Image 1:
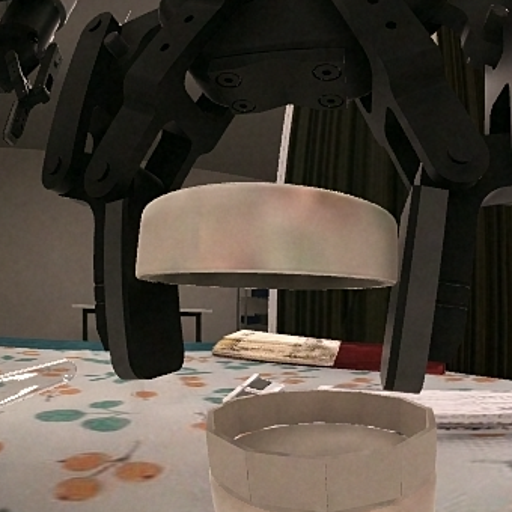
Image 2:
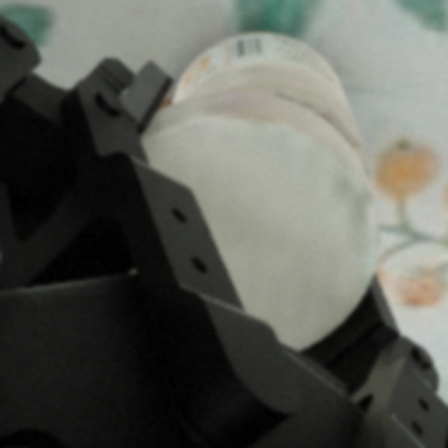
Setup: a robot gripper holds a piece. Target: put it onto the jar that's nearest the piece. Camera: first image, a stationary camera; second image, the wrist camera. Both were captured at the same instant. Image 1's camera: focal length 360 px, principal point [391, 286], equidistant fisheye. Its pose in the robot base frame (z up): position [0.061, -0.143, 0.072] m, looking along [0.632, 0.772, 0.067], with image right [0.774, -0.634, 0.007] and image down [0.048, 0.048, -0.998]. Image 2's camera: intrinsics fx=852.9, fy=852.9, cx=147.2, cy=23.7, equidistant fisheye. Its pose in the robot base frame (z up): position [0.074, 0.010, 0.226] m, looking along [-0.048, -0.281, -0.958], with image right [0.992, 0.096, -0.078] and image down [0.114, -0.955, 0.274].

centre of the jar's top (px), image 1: [320, 413]
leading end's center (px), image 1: [266, 283]
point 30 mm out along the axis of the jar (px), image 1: [320, 270]
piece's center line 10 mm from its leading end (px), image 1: [268, 236]
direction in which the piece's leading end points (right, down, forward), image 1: [0.00, 1.00, -0.06]
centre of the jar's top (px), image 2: [267, 192]
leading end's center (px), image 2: [233, 220]
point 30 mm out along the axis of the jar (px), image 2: [274, 261]
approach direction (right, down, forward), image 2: [0.08, -0.27, 0.96]
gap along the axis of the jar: 0.027 m
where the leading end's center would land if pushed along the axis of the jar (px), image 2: [231, 162]
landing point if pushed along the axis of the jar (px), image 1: [268, 410]
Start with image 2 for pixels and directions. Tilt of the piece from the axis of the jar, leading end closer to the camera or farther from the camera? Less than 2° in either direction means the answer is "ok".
ok
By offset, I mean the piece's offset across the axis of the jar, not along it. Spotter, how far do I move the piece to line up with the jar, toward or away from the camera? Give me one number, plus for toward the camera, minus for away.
-9 mm
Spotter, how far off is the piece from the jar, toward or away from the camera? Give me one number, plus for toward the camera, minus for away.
+9 mm
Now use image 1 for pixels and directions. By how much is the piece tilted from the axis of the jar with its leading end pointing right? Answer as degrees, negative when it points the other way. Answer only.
0
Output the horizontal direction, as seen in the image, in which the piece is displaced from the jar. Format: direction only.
left
